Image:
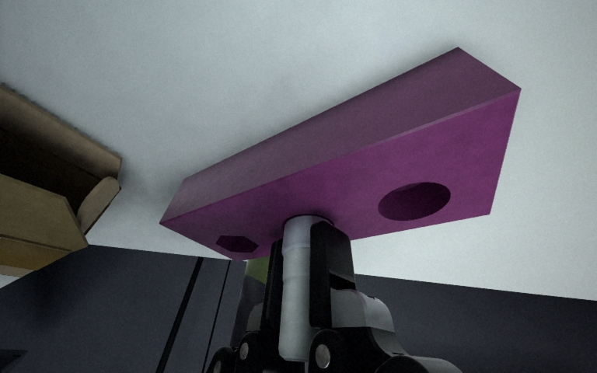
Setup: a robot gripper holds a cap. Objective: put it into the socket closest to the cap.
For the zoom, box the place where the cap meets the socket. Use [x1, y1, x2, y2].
[170, 143, 400, 373]
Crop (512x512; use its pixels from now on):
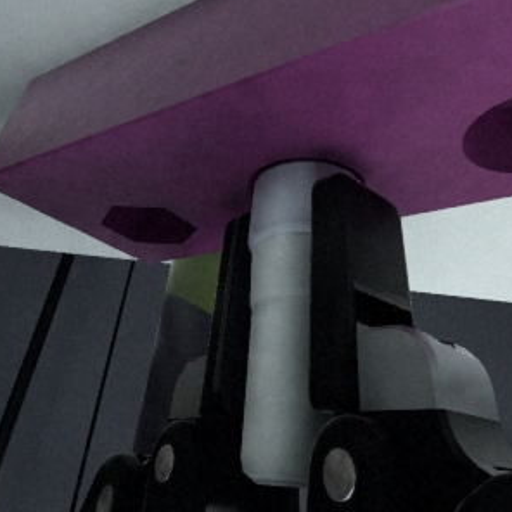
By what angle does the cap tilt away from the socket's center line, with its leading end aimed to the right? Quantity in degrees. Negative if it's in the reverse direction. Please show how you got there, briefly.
Leading end at (308, 189)
50 mm back along its center line: (300, 472)
If it were straight, that would be at (304, 472)
The difference has a component of 4.2 px to the left
At about 6.34 px/mm, that's 4.2 / 6.34 = 0.7 mm
Its tail end leans asin(0.7 / 50) = 1° that way, so its leading end points to the right
=> 1
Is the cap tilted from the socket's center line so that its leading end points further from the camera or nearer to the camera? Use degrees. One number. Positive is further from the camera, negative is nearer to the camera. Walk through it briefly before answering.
If it were straight, the cap would be seen about 61° from end-on
It's seen about 61° from end-on
Its tail end leans 61 - 61 = 0°
=> 0
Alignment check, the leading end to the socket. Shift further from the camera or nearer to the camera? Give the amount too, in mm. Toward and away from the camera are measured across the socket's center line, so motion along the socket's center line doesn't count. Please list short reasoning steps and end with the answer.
Leading end at (308, 189), socket at (306, 189)
Gap along the axis ≈ 2.5 mm
Pushed straight in, it lands at (308, 180)
Its miss has a component of 9.5 px nearer to the camera
Scale that way ≈ 2.09 px/mm
Offset = 9.5 / 2.09 = 4.5 mm
=> Further, 4.5 mm
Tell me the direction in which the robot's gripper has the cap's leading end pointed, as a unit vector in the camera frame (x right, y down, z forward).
[0.06, -0.76, 0.65]
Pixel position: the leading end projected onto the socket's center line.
(306, 199)
